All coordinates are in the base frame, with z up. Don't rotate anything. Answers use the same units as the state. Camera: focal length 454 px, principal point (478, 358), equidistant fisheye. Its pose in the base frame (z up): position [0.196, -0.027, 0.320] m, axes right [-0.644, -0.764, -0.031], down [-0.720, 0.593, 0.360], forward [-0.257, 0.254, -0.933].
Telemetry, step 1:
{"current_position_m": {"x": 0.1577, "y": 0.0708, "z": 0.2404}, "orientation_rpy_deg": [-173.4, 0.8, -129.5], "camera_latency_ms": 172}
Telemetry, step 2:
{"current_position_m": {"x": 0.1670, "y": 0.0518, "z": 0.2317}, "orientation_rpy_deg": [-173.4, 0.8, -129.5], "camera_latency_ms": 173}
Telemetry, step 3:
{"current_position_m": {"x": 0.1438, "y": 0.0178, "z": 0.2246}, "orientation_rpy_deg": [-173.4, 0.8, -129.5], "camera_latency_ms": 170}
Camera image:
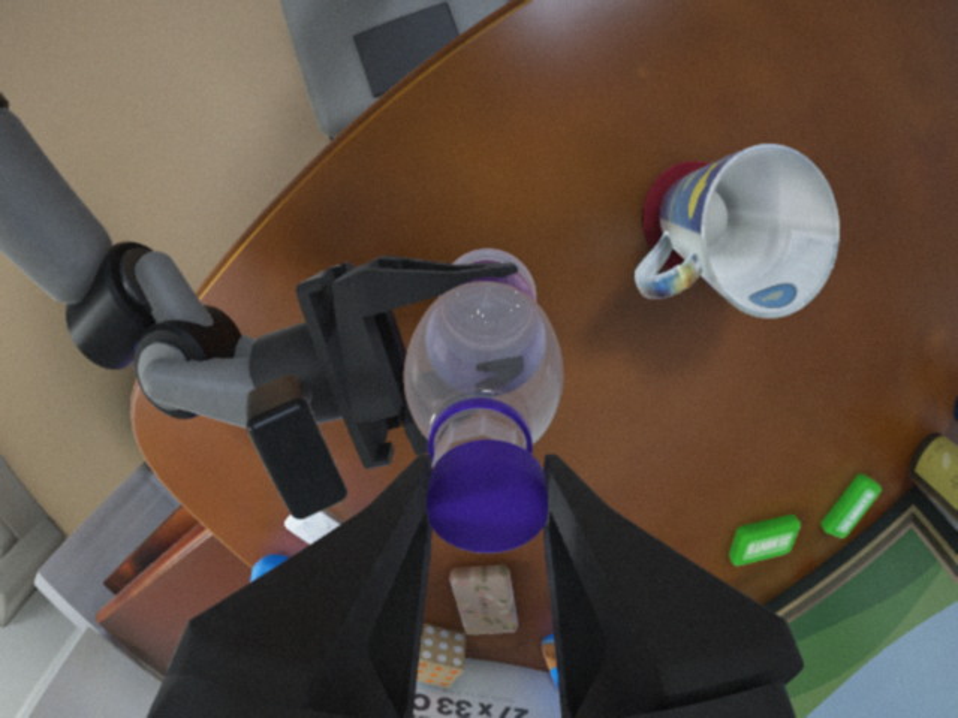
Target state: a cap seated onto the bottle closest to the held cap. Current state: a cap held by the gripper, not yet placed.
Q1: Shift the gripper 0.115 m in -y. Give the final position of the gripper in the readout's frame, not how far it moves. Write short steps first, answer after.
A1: Now at {"x": 0.1438, "y": 0.0178, "z": 0.2246}
Move by {"x": 0.0000, "y": -0.1150, "z": 0.0000}
x: 0.1438 + 0.0000 = 0.1438
y: 0.0178 - 0.1150 = -0.0972
z: 0.2246 + 0.0000 = 0.2246
So: {"x": 0.1438, "y": -0.0972, "z": 0.2246}

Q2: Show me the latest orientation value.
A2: [-173.4, 0.8, -129.5]

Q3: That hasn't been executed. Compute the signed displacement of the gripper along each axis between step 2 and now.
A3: {"x": -0.0232, "y": -0.0340, "z": -0.0071}

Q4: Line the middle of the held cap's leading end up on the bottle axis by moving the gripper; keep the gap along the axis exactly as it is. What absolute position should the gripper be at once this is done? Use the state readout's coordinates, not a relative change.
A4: {"x": 0.1473, "y": 0.0177, "z": 0.2246}
